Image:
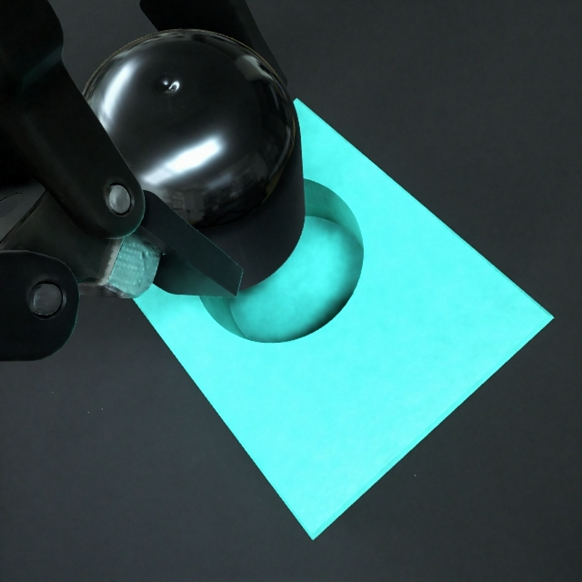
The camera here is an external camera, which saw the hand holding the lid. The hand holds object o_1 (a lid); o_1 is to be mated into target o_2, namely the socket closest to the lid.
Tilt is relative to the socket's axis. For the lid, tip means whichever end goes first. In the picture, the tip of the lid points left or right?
left
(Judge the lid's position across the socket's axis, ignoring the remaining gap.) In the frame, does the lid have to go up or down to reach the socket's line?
It has to go down in the frame.
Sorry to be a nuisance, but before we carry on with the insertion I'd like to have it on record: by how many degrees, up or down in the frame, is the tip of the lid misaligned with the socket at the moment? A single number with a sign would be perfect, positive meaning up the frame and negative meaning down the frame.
-3°
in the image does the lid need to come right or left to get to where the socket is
right
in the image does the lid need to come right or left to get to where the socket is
right
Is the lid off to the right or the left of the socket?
It's off to the left.
